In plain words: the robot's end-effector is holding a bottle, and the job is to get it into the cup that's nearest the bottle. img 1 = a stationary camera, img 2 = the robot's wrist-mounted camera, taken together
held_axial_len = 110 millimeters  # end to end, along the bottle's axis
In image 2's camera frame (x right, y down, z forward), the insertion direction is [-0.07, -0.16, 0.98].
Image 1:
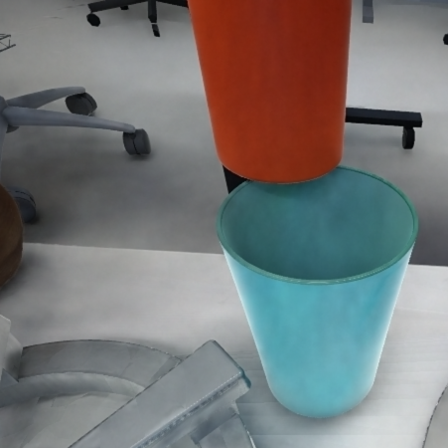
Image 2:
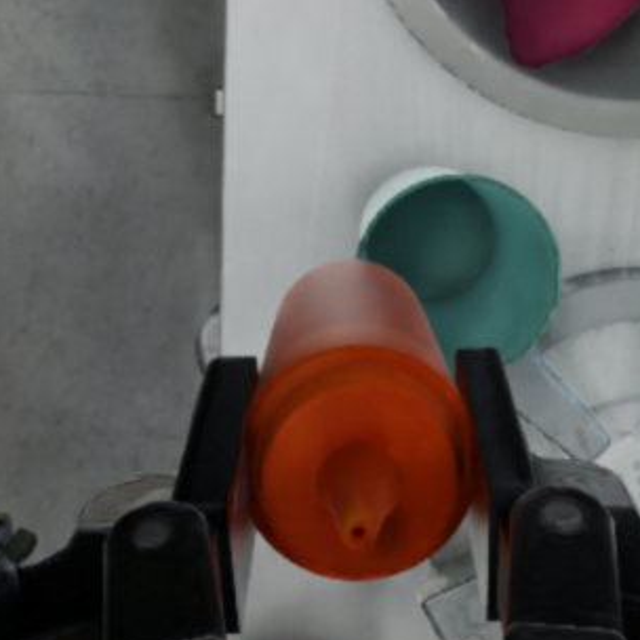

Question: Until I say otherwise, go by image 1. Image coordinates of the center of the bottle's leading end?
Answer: (281, 154)

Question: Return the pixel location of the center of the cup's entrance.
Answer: (319, 212)

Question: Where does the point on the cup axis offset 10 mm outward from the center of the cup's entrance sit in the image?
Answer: (319, 174)

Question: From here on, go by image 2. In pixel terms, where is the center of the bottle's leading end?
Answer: (350, 333)

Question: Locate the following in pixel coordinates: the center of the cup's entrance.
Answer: (458, 279)

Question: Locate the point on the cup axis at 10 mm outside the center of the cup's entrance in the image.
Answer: (464, 288)

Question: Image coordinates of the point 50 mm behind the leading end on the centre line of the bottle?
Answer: (354, 397)

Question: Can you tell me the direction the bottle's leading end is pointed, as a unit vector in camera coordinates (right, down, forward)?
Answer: [-0.06, -0.14, 0.99]

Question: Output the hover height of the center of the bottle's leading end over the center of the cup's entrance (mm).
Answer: 2 mm

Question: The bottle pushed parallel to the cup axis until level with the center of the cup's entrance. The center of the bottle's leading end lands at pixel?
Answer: (350, 330)

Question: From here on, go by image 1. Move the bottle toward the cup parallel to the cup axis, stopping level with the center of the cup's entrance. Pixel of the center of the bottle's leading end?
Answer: (282, 160)

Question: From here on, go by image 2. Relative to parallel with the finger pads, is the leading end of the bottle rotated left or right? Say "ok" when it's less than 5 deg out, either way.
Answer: ok

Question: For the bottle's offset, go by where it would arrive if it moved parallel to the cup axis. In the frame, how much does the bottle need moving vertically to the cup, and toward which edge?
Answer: 11 mm, toward the top edge

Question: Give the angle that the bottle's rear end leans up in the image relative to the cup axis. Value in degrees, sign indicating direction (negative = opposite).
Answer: 1

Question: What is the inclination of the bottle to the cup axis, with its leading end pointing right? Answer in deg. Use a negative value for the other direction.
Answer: 1

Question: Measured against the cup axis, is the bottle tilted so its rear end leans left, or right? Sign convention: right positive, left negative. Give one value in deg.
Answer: -1
